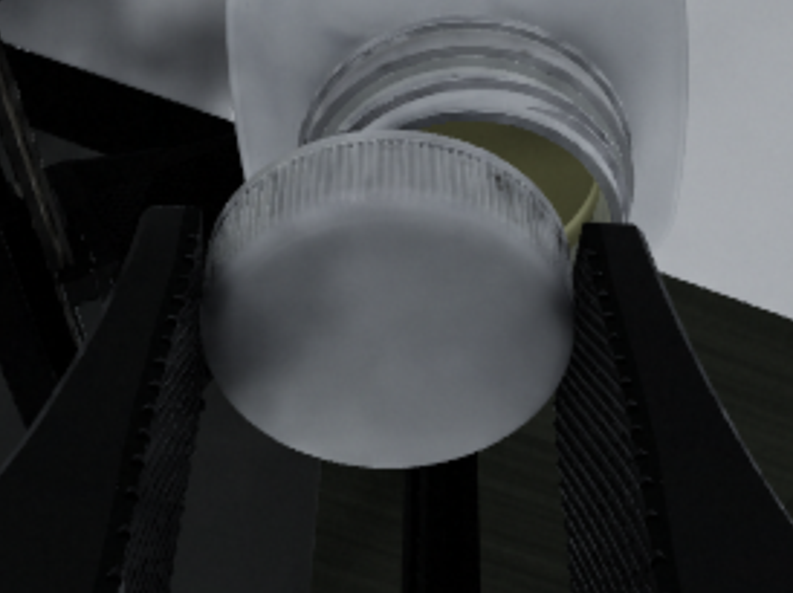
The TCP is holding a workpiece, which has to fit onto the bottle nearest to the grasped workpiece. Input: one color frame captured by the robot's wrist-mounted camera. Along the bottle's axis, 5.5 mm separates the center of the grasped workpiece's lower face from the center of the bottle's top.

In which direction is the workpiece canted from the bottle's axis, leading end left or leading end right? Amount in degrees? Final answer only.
left, 1 deg

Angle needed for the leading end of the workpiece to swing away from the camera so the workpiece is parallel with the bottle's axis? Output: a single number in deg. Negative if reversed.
3

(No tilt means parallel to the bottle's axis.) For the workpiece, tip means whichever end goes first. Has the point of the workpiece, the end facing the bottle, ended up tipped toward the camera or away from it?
Toward the camera
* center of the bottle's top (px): (468,246)
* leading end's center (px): (388,276)
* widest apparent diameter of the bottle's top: 316 px
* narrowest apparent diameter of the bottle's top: 254 px
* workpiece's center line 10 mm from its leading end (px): (387,340)
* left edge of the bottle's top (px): (309,247)
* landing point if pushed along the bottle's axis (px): (389,246)
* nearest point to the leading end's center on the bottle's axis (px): (470,276)
